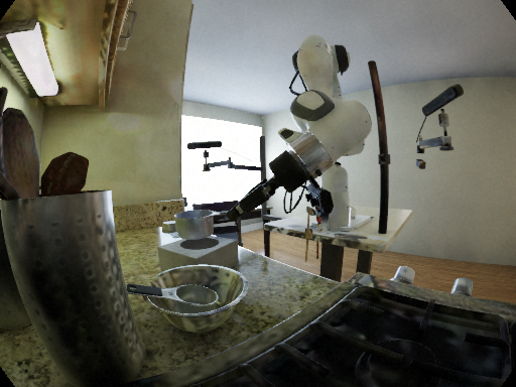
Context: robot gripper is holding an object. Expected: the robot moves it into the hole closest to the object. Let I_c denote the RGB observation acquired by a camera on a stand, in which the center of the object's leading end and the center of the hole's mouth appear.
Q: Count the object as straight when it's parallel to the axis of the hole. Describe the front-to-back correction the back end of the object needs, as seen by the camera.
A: Leaning away from the camera
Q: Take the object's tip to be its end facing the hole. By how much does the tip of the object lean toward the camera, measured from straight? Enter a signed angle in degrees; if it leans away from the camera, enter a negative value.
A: -2.8°
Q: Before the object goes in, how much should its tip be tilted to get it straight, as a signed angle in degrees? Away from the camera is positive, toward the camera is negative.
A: -2.8°
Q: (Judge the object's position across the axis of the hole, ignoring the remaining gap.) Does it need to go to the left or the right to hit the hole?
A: right
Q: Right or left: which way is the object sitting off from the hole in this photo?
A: left
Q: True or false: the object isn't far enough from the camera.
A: False
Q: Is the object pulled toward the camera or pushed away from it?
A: pushed
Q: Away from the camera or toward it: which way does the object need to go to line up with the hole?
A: toward
